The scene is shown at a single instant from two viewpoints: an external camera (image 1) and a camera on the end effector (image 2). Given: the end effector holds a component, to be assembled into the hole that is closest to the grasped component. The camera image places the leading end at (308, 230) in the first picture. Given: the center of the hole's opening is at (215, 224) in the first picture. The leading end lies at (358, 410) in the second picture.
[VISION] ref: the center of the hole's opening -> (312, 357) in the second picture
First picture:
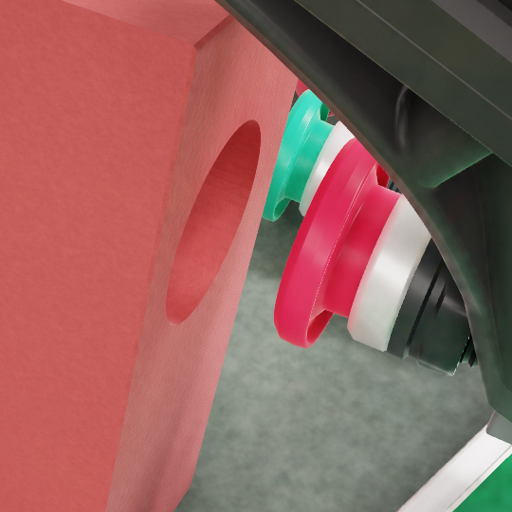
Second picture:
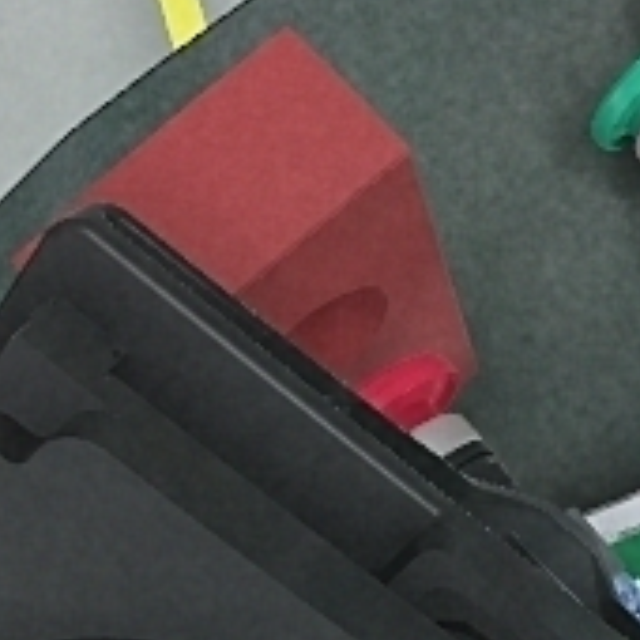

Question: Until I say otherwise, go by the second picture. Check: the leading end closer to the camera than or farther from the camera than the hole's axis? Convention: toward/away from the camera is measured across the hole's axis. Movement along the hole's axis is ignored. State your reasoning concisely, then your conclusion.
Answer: The second picture: leading end at (358, 410), hole at (312, 357)
The first picture: leading end at (308, 230), hole at (215, 224)
Let g be the gap along the axis, d the offset away from the second picture's camera, and s the offset to the right in the second picture
s ≈ 0.2 mm
In the second picture it looks 13.8 mm out along the axis: 0.94 g + 0.34 d = 13.8
In the first picture it looks -4.9 mm across the axis (down is positive): 0.83 d - 0.56 s = -4.9
Solving: g = 16.8 mm, d = -5.8 mm
Answer: Closer
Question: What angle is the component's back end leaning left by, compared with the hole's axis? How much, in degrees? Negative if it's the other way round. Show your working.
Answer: Leading end at (358, 410)
10 mm back along its center line: (390, 448)
If it were straight, that would be at (391, 447)
The difference has a component of 0.6 px left
At about 5.15 px/mm, that's 0.6 / 5.15 = 0.1 mm
Its back end leans asin(0.1 / 10) = 1° that way, so its leading end points right
Answer: 1
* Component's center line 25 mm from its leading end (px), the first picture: (445, 284)
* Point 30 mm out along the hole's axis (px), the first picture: (369, 285)
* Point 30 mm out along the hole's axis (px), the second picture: (405, 465)
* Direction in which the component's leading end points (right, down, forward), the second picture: [-0.64, -0.75, 0.16]
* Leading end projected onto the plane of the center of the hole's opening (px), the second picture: (306, 349)
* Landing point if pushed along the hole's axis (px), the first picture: (221, 197)
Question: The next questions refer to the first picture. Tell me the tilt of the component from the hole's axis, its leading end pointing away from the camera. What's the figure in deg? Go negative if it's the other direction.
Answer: 1
